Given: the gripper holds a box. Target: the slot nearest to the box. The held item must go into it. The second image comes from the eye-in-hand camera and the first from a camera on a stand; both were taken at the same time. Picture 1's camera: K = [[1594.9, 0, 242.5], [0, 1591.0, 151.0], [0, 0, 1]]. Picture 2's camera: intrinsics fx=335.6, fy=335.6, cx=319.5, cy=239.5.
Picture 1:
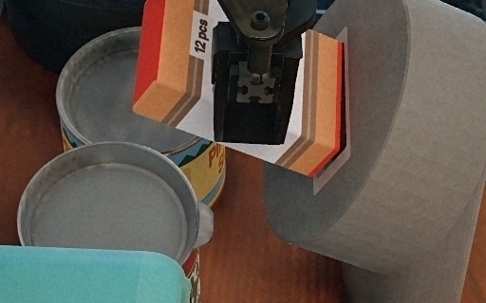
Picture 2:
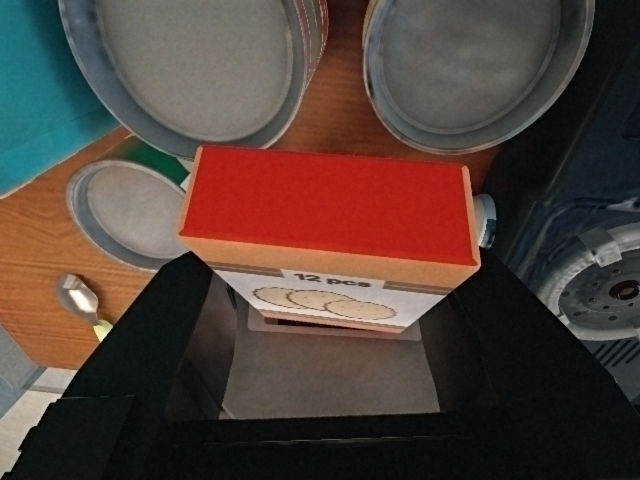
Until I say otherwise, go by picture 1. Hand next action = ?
Turn the box 4 degrees anticlockwise, as seen from its rear end. Then push it straight in.
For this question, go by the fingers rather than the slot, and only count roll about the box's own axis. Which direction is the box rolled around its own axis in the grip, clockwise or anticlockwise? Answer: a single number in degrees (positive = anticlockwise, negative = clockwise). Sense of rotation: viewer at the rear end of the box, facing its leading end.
-9
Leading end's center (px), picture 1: (328, 109)
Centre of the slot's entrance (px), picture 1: (330, 109)
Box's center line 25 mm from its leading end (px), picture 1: (267, 86)
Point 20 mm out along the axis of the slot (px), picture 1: (281, 90)
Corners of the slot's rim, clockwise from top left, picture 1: (343, 41), (346, 149), (316, 179), (315, 71)
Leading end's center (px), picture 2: (332, 298)
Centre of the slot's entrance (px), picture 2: (332, 300)
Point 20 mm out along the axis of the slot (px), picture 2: (331, 284)
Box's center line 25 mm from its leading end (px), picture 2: (330, 278)
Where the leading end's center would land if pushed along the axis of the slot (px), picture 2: (332, 299)
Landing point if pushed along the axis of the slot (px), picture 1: (329, 110)
